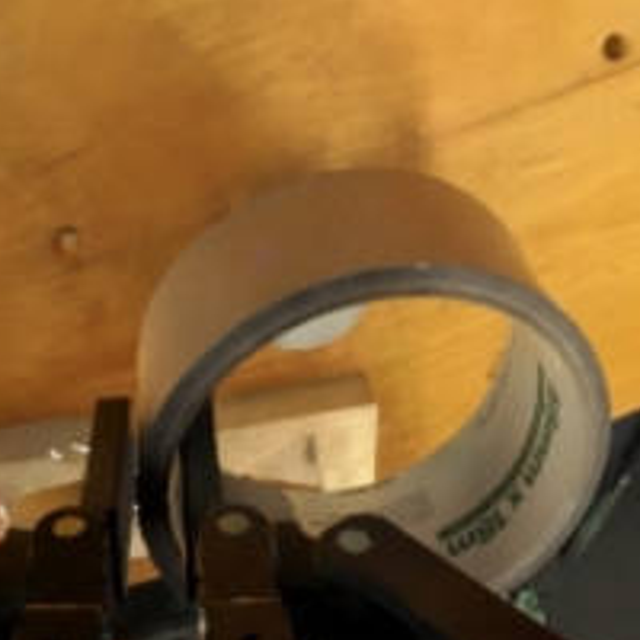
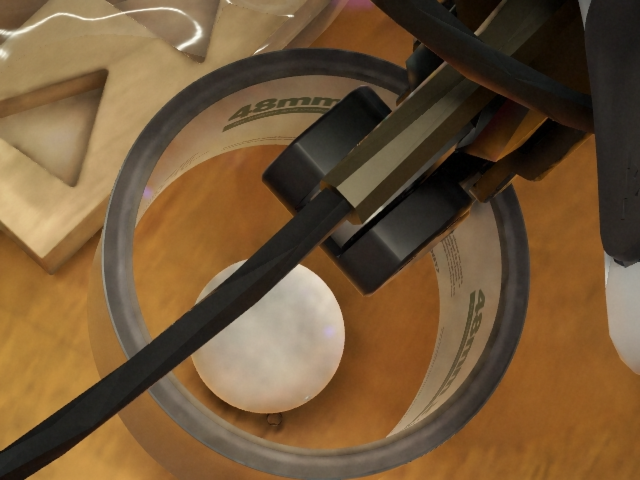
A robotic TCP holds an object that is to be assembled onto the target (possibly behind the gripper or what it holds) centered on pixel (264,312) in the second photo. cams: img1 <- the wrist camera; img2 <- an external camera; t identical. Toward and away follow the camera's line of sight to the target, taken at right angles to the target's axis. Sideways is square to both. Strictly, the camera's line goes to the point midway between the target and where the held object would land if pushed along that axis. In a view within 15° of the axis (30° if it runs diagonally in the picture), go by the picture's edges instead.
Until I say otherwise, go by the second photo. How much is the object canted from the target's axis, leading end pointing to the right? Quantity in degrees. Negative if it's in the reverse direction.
-10.1

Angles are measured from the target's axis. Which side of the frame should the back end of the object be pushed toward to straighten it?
Left

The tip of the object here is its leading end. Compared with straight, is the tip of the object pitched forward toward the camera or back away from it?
The tip is pitched back away from the camera.

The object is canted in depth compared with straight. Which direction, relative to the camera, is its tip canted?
Away from the camera

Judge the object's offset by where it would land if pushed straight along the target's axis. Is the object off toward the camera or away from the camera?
toward the camera

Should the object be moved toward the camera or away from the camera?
away from the camera

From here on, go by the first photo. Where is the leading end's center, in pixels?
(343, 355)

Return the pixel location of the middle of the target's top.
(315, 318)

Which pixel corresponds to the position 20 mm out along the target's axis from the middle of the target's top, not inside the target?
(335, 372)

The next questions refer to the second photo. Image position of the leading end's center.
(276, 307)

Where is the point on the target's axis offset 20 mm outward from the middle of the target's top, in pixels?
(262, 287)

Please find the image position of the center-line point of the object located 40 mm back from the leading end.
(307, 265)

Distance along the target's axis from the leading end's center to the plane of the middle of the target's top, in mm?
21.5 mm

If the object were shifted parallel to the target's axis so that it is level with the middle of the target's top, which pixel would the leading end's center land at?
(278, 333)

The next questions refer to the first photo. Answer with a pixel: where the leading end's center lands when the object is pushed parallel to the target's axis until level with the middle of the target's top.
(321, 297)

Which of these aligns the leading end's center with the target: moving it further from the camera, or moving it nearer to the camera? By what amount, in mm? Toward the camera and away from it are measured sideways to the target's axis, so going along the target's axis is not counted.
further, 5.6 mm

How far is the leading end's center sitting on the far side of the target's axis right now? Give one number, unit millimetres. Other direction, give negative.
-5.6
